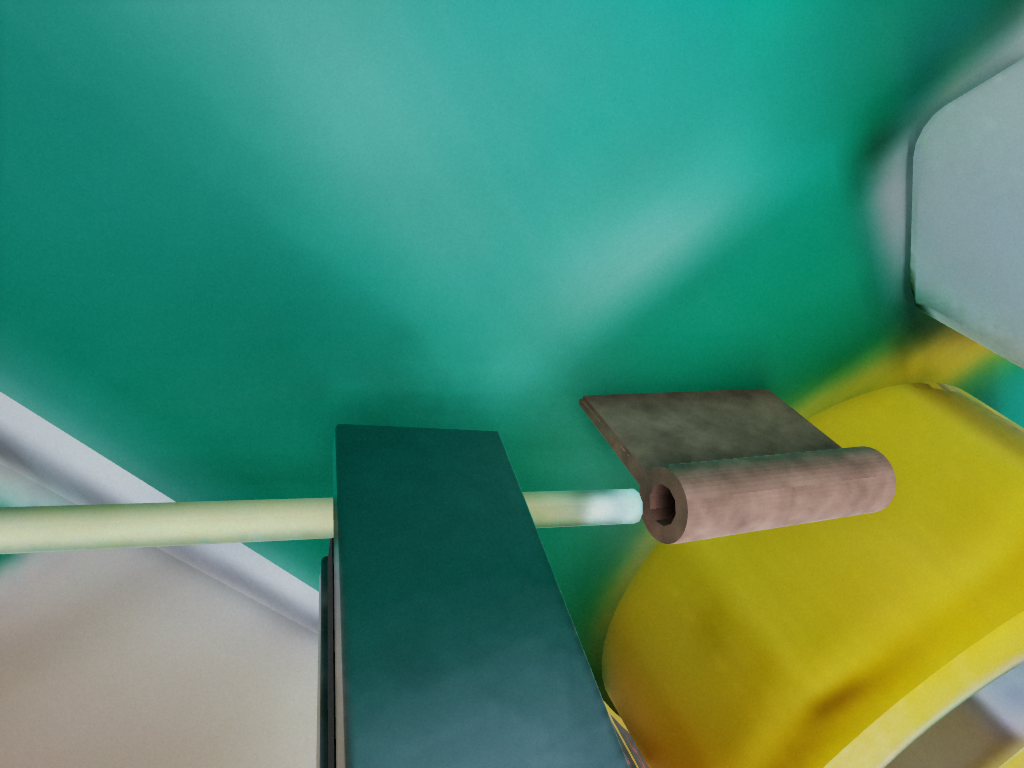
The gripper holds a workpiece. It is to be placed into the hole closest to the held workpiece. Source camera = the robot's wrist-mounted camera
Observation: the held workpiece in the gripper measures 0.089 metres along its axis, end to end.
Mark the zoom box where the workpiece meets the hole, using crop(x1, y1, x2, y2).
crop(550, 420, 760, 630)
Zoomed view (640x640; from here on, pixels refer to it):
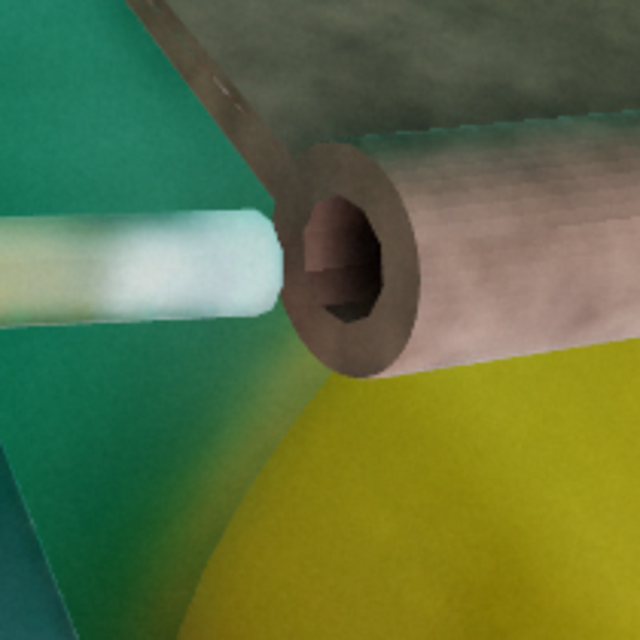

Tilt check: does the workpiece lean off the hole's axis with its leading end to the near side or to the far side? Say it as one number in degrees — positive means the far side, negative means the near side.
-5

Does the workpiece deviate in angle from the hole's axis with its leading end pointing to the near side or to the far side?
Near side

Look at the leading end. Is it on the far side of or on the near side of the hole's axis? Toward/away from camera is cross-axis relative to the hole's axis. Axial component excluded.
Far side

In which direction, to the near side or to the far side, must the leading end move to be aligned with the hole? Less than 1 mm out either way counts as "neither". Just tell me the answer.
Near side

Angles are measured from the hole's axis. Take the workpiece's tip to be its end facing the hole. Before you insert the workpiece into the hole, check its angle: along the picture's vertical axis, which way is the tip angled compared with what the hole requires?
Down
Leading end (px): (256, 262)
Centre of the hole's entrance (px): (342, 258)
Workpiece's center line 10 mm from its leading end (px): (79, 269)
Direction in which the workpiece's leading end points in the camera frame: [0.94, 0.03, 0.34]
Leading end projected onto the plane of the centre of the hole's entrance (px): (281, 259)
